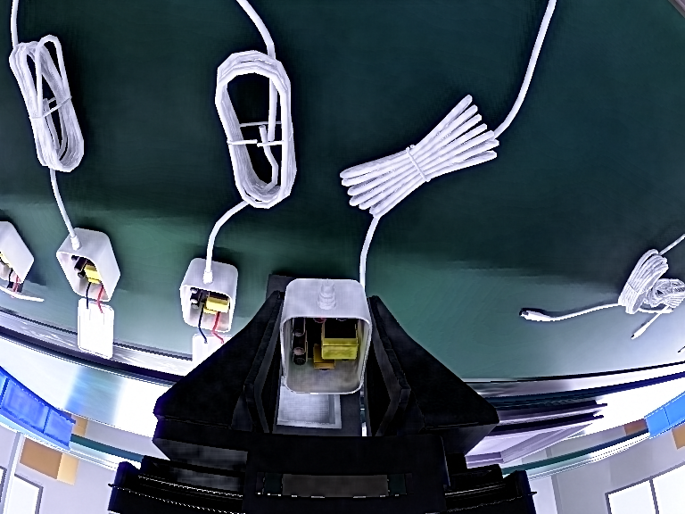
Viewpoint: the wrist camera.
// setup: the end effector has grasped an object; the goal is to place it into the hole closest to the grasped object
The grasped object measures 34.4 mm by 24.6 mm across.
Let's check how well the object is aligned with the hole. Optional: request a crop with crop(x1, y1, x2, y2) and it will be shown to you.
crop(230, 260, 450, 480)
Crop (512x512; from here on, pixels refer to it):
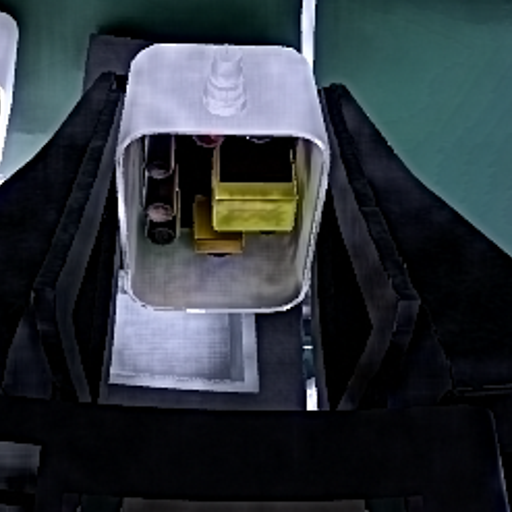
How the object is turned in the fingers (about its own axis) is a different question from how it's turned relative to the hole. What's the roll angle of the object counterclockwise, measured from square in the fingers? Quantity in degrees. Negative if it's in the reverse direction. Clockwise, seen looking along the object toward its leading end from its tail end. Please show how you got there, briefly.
Across its leading end, its midline runs from (144, 263) to (284, 265)
Square in the fingers, that would run from (144, 262) to (284, 266)
So it's rolled about 1° counterclockwise
Final answer: +1
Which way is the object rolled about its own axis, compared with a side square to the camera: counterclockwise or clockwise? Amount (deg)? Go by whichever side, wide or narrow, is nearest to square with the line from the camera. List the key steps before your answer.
Across its leading end, its midline runs from (144, 263) to (284, 265)
Square to the camera, that would run from (144, 260) to (284, 268)
So it's rolled about 3° counterclockwise
Final answer: Counterclockwise, 3°
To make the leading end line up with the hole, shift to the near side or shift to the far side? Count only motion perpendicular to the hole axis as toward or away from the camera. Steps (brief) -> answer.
Leading end at (214, 265), hole at (167, 325)
Gap along the axis ≈ 25.9 mm
Pushed straight in, it lands at (194, 308)
Its miss has a component of 25.5 px to the far side
Scale that way ≈ 3.95 px/mm
Offset = 25.5 / 3.95 = 6.5 mm
Final answer: Near side
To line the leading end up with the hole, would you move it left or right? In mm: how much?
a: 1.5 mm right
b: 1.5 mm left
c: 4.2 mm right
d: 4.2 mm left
d
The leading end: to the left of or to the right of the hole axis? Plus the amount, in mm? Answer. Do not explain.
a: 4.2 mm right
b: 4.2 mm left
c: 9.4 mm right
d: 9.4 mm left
a
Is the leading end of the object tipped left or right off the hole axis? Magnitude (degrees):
Right, 12°
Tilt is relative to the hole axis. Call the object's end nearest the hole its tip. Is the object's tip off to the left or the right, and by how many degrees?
The right, 12°
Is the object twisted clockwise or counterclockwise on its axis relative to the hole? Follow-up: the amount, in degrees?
0°
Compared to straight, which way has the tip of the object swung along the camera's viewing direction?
Toward the camera
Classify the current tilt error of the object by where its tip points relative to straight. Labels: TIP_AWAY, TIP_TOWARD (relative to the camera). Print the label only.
TIP_TOWARD
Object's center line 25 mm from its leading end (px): (218, 181)
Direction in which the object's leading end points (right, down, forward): [-0.07, 0.84, 0.53]
